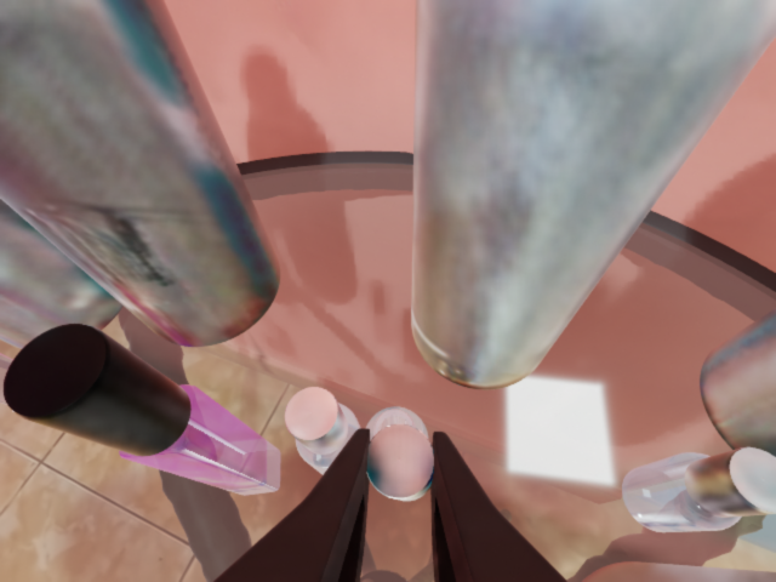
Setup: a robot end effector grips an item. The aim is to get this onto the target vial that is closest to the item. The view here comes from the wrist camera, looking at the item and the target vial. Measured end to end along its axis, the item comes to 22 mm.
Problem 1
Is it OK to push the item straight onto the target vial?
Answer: No. Swing the item's rear end 4 deg to the right and 3 deg toward the top of the picture, pivoting on its bottom. Shift the item 4 mm to the left and 14 mm toward the top of the picture. Then push it straight on.
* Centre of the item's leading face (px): (406, 468)
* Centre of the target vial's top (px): (394, 427)
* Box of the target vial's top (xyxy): [375, 408, 413, 448]
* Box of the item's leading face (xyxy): [377, 437, 435, 501]
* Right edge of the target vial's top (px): (413, 427)
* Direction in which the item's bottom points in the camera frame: [0.11, 0.46, 0.88]
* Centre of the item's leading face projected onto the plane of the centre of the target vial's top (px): (406, 473)
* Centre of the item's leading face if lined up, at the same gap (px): (393, 419)
